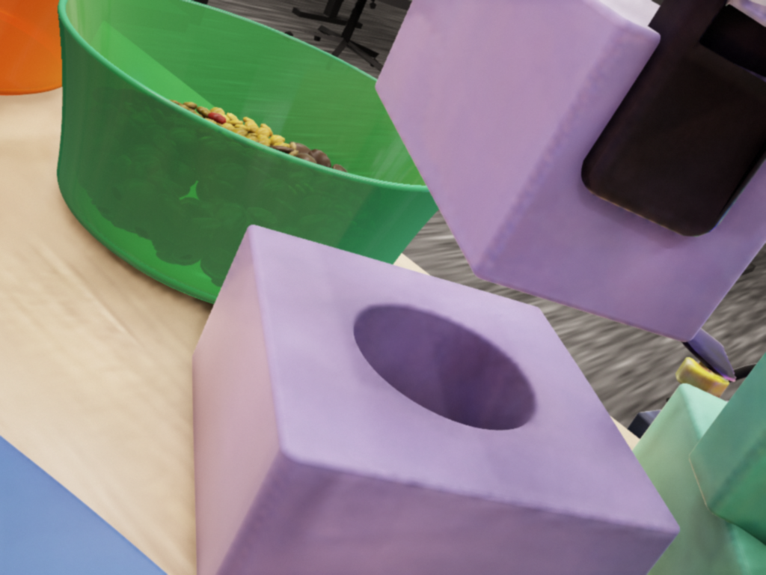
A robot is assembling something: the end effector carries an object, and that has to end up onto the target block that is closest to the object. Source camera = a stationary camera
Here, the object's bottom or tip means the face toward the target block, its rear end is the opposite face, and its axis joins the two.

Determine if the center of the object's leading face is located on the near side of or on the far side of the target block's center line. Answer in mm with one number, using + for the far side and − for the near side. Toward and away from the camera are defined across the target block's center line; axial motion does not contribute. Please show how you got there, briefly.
Bottom at (507, 197), target block at (445, 360)
Gap along the axis ≈ 36.0 mm
Pushed straight on, it lands at (422, 357)
Its miss has a component of 7.9 px to the near side
Scale that way ≈ 2.3 px/mm
Offset = 7.9 / 2.3 = 3.4 mm
Answer: -3.4

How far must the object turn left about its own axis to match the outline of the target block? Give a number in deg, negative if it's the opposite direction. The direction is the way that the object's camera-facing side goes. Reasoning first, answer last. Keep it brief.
Across its bottom, its midline runs from (411, 163) to (595, 228)
Matched to the target block, that would run from (411, 163) to (596, 228)
So it's rolled about 0°
Answer: 0

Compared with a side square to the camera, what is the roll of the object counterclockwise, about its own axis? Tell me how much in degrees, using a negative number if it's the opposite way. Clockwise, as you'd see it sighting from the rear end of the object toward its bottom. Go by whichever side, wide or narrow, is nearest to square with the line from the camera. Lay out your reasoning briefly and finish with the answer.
Across its bottom, its midline runs from (411, 163) to (595, 228)
Square to the camera, that would run from (411, 146) to (605, 249)
So it's rolled about 29° counterclockwise
Answer: 29

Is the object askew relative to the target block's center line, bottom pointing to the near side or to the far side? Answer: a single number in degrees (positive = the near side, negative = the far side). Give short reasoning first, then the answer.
If it were straight, the object would be seen about 75° from end-on
It's seen about 74° from end-on
Its rear end leans 75 - 74 = 1° to the near side, so its bottom points to the far side
Answer: -1

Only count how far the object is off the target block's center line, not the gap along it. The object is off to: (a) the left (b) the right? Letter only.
a

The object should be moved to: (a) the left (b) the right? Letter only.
b
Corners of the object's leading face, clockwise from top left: (371, 87), (528, 147), (695, 348), (473, 281)
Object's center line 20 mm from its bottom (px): (563, 95)
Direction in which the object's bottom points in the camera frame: [-0.41, 0.81, 0.42]
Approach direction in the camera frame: [-0.40, 0.82, 0.41]
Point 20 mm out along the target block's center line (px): (491, 277)
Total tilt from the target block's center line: 1°
